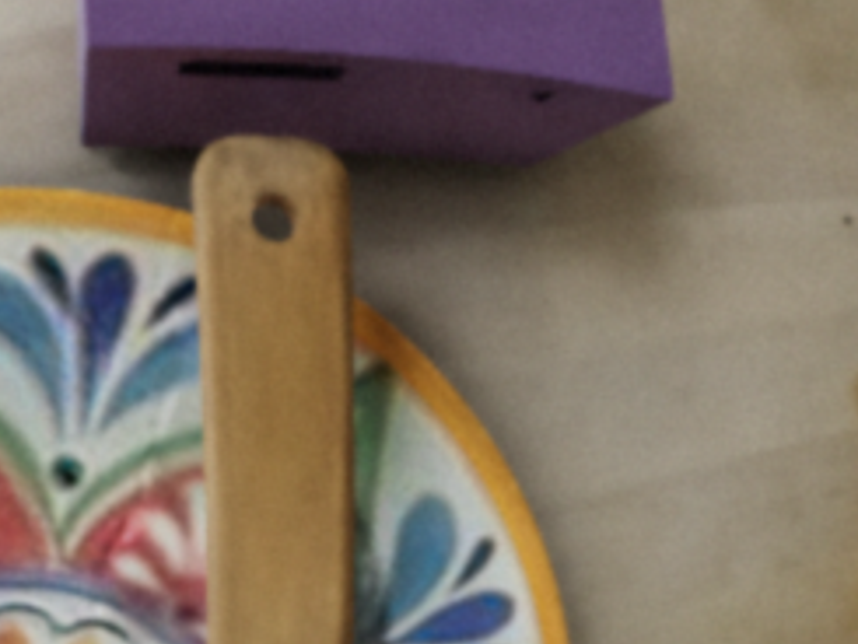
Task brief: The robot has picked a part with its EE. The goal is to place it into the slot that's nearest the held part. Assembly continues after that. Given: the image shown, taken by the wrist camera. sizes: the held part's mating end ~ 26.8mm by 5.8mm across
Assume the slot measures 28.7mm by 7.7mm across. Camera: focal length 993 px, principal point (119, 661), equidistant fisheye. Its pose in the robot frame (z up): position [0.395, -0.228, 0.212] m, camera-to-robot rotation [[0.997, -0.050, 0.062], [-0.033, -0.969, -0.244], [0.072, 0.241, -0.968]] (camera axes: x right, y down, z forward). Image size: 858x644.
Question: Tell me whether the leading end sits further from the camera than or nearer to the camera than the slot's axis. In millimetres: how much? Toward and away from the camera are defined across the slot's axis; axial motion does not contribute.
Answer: further, 2.7 mm
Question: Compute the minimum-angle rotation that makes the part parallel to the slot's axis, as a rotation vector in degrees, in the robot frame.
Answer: [8, 0, 3]
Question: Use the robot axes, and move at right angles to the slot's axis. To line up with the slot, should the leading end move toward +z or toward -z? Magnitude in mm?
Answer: +z, 2.5 mm
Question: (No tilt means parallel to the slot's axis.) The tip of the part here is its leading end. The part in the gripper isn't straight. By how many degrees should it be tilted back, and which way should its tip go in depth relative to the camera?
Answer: 8°, tip toward the camera
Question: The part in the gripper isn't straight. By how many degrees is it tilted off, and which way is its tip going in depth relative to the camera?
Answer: 8°, tip away from the camera
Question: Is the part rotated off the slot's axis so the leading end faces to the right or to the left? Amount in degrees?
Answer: right, 1 deg
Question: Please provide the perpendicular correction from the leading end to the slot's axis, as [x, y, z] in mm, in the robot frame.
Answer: [-1.0, 0.0, 2.5]
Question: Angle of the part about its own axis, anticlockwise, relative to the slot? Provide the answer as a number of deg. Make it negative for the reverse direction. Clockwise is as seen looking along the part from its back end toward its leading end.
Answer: 2
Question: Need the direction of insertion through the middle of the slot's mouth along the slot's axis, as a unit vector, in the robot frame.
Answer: [0.00, 1.00, 0.00]
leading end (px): (268, 142)
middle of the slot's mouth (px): (262, 69)
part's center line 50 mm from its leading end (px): (275, 422)
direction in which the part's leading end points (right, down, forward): [0.00, -0.99, -0.10]
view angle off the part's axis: 66 deg
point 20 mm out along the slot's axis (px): (268, 177)
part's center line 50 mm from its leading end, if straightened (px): (278, 425)
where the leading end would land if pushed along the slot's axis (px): (265, 74)
